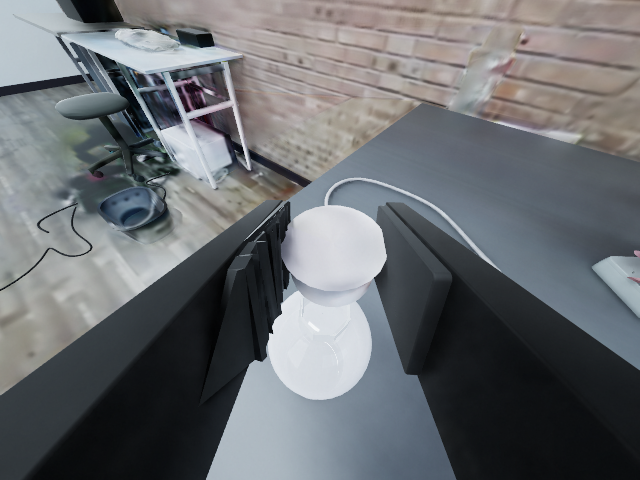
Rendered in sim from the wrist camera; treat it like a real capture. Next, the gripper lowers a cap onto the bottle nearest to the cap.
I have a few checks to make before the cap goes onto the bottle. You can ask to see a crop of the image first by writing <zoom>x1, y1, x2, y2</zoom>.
<zoom>280, 190, 460, 370</zoom>
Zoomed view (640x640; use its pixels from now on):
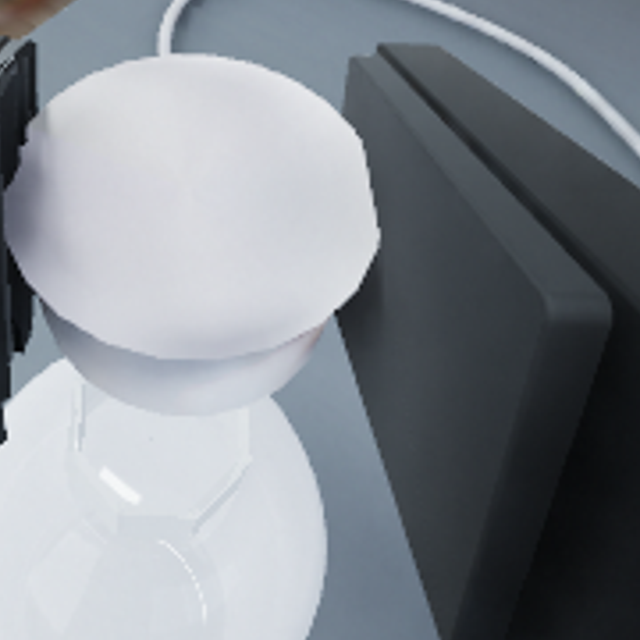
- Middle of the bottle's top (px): [159, 419]
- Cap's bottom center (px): [184, 274]
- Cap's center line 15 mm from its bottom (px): [189, 192]
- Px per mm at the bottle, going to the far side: 7.2
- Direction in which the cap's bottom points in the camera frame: [0.02, 0.62, 0.79]
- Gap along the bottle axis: 29.5 mm
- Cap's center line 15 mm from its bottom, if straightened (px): [198, 192]
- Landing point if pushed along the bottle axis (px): [165, 381]
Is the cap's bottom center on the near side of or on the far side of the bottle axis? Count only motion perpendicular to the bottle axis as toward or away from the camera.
Far side
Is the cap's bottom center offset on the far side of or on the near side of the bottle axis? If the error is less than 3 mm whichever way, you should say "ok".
Far side
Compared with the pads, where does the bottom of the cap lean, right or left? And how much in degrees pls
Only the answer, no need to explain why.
0°
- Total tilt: 3°
